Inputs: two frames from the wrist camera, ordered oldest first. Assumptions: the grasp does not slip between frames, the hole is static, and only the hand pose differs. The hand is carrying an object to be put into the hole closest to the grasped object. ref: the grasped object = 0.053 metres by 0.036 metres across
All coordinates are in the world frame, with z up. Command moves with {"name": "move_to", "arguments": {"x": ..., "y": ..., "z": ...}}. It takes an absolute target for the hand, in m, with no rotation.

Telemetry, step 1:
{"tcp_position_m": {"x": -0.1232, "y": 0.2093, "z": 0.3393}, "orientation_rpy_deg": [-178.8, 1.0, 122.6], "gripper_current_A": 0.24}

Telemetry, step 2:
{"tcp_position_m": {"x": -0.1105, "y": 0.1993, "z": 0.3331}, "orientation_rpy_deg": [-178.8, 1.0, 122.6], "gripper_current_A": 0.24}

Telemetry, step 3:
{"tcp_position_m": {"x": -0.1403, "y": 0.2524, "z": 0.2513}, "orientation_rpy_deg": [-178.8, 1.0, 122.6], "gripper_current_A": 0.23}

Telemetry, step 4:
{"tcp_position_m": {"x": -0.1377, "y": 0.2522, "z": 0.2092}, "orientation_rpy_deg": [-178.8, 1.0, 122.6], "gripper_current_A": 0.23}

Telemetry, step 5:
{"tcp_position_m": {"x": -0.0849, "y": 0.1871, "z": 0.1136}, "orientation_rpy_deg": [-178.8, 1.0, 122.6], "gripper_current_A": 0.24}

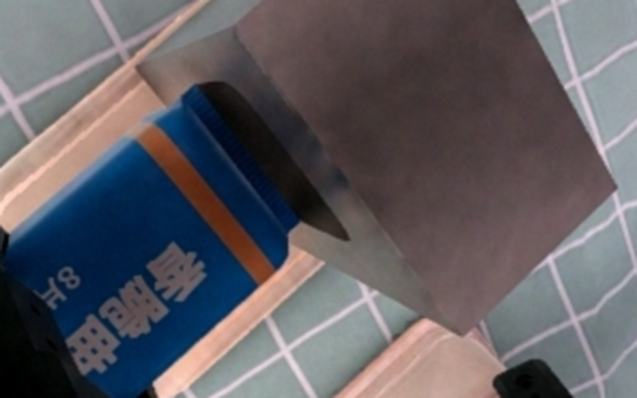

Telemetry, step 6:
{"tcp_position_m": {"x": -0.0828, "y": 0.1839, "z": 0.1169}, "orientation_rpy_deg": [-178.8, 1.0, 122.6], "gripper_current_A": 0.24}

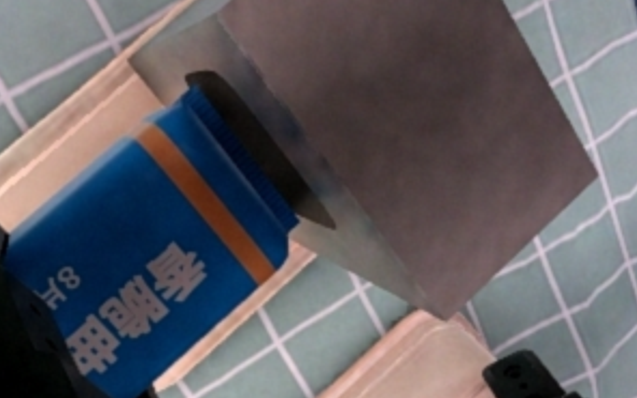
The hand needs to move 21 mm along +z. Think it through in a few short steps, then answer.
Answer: Now at {"x": -0.0828, "y": 0.1839, "z": 0.1169}
Move by {"x": 0.0000, "y": 0.0000, "z": 0.0210}
x: -0.0828 + 0.0000 = -0.0828
y: 0.1839 + 0.0000 = 0.1839
z: 0.1169 + 0.0210 = 0.1379
Answer: {"name": "move_to", "arguments": {"x": -0.0828, "y": 0.1839, "z": 0.1379}}
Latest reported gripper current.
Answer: 0.24 A
